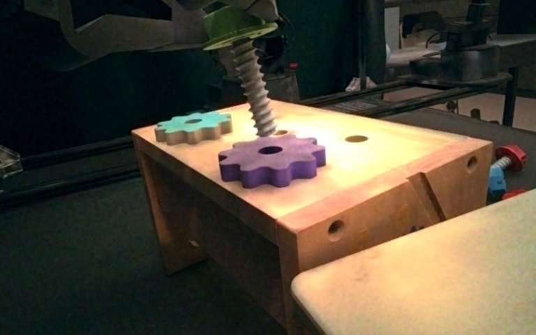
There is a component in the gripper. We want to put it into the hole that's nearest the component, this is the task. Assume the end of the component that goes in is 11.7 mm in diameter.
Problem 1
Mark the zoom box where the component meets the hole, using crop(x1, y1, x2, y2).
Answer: crop(170, 10, 330, 170)
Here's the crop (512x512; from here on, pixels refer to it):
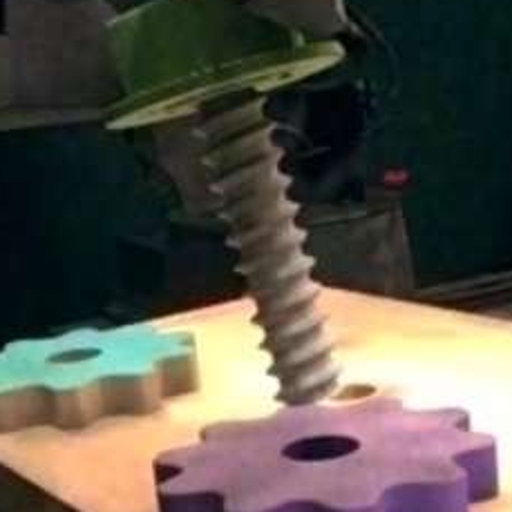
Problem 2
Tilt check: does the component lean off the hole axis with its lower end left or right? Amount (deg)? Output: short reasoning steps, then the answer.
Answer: Lower end at (311, 399)
50 mm back along its center line: (213, 63)
If it were straight, that would be at (273, 49)
The difference has a component of 62.4 px left
At about 7.21 px/mm, that's 62.4 / 7.21 = 8.7 mm
Its rear end leans asin(8.7 / 50) = 10° that way, so its lower end points right
=> Right, 10°
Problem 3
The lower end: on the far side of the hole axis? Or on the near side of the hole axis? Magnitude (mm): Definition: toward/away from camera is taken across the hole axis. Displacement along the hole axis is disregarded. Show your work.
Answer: Lower end at (311, 399), hole at (320, 447)
Gap along the axis ≈ 7.9 mm
Pushed straight in, it lands at (317, 448)
Its miss has a component of 0.6 px to the near side
Scale that way ≈ 2.06 px/mm
Offset = 0.6 / 2.06 = 0.3 mm
=> Near side, 0.3 mm
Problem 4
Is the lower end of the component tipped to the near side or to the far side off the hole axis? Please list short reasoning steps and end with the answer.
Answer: If it were straight, the component would be seen about 74° from end-on
It's seen about 81° from end-on
Its rear end leans 81 - 74 = 7° to the far side, so its lower end points to the near side
=> Near side
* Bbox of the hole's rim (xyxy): [281, 434, 359, 460]
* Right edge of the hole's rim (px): (359, 443)
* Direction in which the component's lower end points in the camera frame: [0.28, 0.93, 0.24]
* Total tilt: 12°
